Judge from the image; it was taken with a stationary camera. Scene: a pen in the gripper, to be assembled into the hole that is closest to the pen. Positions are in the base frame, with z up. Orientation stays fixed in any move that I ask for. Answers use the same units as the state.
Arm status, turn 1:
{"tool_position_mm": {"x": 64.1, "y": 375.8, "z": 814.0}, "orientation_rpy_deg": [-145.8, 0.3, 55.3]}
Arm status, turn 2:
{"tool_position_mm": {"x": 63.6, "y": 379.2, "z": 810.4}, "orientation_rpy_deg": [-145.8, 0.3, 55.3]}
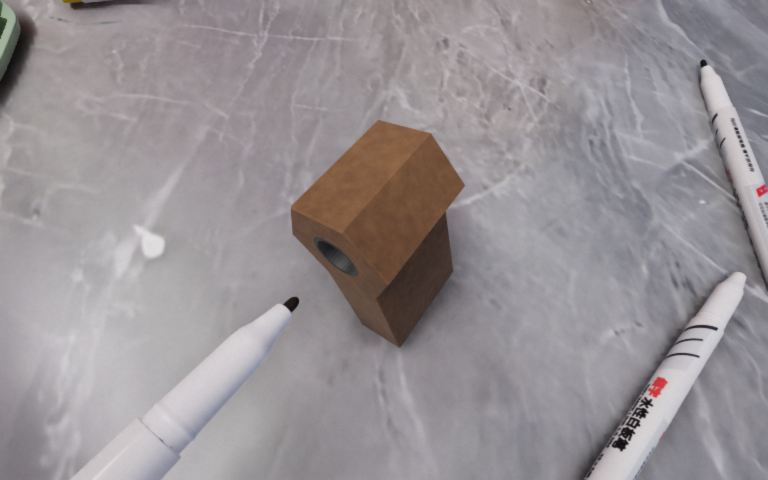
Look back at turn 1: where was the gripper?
{"x": 64.1, "y": 375.8, "z": 814.0}
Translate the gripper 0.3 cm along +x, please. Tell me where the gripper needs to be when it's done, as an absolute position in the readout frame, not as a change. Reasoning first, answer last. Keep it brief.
Now at {"x": 63.6, "y": 379.2, "z": 810.4}
Move by {"x": 3.0, "y": 0.0, "z": 0.0}
x: 63.6 + 3.0 = 66.6
y: 379.2 + 0.0 = 379.2
z: 810.4 + 0.0 = 810.4
Final answer: {"x": 66.6, "y": 379.2, "z": 810.4}
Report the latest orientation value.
[-145.8, 0.3, 55.3]
